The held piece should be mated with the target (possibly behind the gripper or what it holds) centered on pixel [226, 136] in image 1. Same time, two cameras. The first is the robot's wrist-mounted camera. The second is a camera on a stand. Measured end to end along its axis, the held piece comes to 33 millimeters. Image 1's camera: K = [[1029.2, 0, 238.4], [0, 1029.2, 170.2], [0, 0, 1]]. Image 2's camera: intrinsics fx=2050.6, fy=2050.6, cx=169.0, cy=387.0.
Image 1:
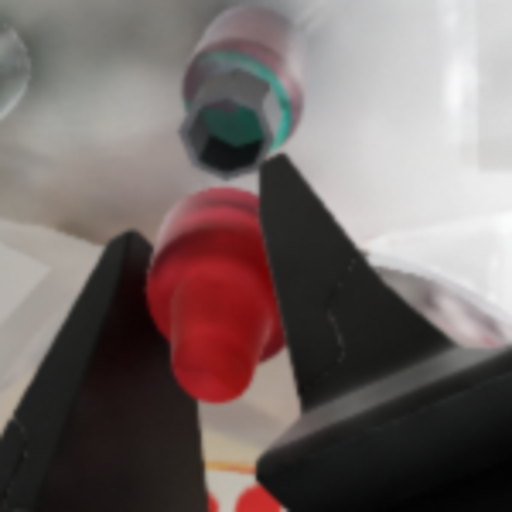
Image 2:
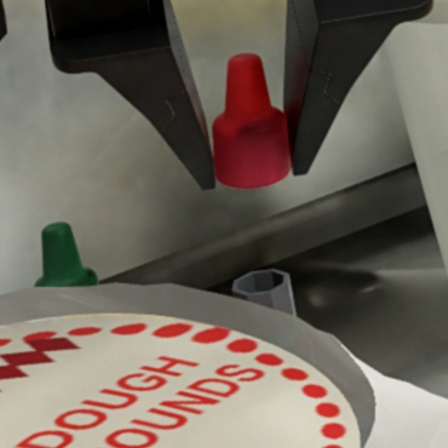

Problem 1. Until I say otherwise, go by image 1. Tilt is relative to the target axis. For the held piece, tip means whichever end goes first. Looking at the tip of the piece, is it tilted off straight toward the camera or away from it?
Away

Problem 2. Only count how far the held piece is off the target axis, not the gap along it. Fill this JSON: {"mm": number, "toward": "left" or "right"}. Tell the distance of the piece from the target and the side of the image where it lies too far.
{"mm": 7.5, "toward": "right"}

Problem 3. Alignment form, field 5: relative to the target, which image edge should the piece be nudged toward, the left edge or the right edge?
Left edge

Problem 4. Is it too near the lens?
No

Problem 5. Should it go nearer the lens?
Yes

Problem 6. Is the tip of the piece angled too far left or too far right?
Too far left
